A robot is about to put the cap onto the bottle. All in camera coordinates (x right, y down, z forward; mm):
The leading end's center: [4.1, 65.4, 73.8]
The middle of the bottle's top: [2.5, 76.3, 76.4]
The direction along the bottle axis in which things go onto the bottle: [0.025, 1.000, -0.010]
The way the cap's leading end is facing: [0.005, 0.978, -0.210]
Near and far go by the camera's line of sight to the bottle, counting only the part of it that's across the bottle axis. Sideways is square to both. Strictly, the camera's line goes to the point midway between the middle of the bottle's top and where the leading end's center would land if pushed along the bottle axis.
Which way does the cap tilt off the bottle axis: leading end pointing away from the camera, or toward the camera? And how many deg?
11.6° toward

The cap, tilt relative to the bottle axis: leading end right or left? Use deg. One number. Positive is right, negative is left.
-0.9

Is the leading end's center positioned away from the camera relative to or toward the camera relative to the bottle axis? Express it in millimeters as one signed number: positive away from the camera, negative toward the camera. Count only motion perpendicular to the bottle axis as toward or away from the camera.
-2.7

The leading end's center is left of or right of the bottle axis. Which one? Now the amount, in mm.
1.9 mm right
